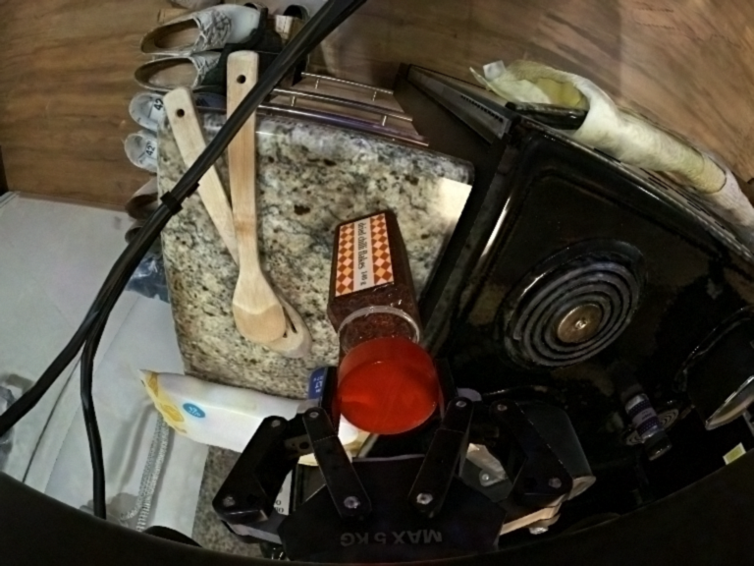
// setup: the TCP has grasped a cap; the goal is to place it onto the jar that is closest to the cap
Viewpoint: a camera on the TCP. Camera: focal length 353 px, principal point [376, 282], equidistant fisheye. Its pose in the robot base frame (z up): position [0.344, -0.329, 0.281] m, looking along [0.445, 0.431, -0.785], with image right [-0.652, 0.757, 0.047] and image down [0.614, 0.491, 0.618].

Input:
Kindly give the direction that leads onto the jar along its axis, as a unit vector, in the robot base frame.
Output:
[0.00, 0.00, -1.00]
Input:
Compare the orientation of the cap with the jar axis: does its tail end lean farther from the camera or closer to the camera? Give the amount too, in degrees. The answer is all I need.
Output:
Closer, 16°
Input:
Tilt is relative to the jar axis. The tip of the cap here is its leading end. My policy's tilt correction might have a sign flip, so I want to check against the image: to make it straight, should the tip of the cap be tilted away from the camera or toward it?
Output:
The tip should be tilted toward the camera.
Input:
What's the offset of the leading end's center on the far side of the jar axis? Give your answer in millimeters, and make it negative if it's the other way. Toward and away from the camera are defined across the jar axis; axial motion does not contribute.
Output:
-2.2
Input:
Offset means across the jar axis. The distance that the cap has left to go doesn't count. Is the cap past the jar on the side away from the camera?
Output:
No
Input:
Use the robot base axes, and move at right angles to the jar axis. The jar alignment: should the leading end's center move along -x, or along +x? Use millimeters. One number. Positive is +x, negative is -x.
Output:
3.9
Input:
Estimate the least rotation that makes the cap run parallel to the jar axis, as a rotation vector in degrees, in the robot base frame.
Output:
[-12, 11, 0]
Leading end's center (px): [386, 376]
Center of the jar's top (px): [379, 364]
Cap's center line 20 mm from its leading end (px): [388, 399]
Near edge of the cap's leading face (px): [383, 335]
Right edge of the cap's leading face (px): [434, 373]
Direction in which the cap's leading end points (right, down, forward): [-0.02, -0.37, 0.93]
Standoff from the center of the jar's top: 11.6 mm
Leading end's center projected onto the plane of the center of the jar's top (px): [385, 361]
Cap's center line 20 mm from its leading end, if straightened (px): [388, 405]
